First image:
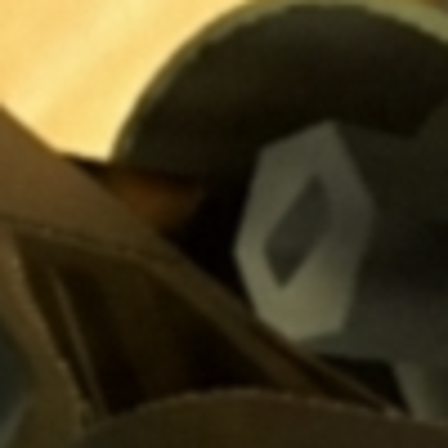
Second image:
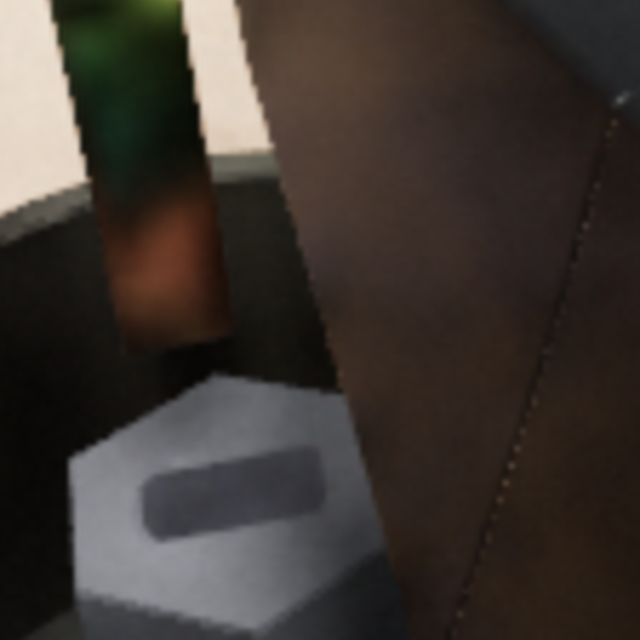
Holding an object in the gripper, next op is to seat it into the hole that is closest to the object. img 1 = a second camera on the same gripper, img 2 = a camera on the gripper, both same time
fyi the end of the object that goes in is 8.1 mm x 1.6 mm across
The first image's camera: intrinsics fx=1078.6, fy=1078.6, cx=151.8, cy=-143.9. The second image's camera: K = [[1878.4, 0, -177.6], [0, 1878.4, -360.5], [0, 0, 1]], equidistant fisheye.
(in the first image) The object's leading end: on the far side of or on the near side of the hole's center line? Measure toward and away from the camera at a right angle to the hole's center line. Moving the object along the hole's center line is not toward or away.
Far side

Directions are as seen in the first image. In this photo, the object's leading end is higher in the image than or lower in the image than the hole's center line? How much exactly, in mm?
0 mm

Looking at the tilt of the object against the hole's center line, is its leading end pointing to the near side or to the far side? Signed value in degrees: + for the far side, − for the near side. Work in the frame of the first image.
1
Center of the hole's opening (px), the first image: [298, 231]
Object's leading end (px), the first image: [194, 208]
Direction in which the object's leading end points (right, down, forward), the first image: [0.85, 0.29, 0.43]
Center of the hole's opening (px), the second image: [234, 493]
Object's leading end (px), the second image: [180, 344]
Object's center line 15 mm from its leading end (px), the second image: [148, 177]
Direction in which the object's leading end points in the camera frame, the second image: [0.24, 0.92, 0.30]
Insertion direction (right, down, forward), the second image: [0.25, 0.93, 0.29]
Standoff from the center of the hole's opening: 13 mm
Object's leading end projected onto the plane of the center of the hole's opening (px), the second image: [206, 474]
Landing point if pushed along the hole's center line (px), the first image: [284, 225]
